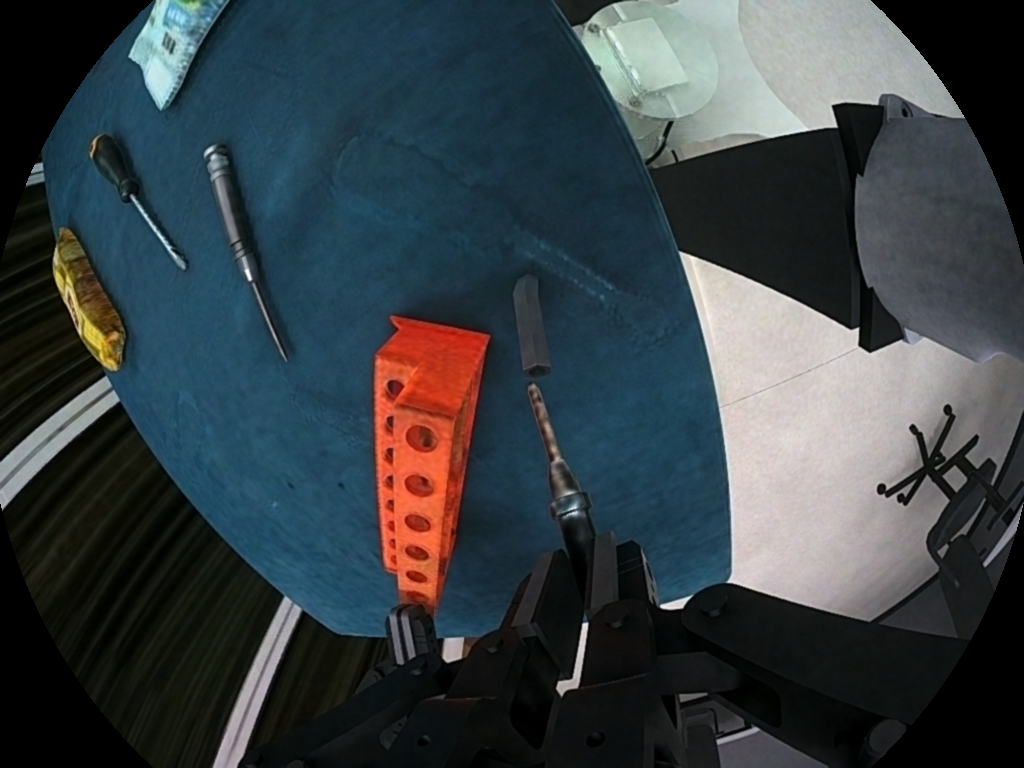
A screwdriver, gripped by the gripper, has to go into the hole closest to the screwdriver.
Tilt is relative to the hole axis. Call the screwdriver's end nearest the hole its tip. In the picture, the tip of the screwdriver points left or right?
left

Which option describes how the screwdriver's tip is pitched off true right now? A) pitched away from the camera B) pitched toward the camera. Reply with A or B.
A

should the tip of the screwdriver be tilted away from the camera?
no

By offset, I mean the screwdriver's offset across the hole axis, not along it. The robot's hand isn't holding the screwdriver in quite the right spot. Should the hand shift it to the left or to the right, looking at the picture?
It should shift it to the right.

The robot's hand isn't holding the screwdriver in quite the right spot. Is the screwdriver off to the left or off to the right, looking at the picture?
It's off to the left.
